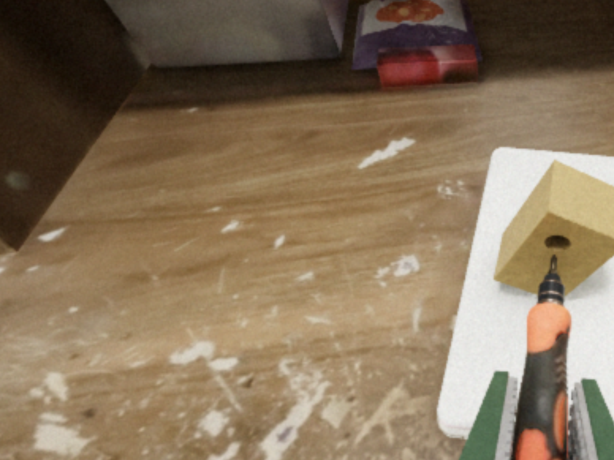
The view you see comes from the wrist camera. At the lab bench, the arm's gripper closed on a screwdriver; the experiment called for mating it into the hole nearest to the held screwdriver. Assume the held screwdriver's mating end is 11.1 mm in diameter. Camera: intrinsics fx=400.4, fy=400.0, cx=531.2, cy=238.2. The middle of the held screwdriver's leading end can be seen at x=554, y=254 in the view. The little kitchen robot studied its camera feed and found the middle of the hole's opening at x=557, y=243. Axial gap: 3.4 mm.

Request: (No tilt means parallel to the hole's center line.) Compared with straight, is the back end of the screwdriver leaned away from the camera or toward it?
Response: Toward the camera
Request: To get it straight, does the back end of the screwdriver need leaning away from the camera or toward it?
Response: Away from the camera
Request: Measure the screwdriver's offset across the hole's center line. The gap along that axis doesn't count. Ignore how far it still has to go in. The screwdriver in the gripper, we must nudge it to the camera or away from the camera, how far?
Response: To the camera, 4.3 mm.
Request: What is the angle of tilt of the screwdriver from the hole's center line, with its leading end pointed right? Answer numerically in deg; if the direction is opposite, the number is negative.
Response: -0.9
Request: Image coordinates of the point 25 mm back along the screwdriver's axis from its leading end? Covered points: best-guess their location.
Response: x=550, y=300
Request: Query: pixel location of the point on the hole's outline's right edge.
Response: x=570, y=244
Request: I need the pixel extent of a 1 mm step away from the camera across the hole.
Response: 1.3
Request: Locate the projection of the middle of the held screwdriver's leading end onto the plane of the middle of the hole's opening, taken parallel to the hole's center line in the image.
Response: x=554, y=248
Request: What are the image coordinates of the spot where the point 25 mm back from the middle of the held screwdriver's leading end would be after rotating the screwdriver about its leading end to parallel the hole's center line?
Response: x=549, y=303
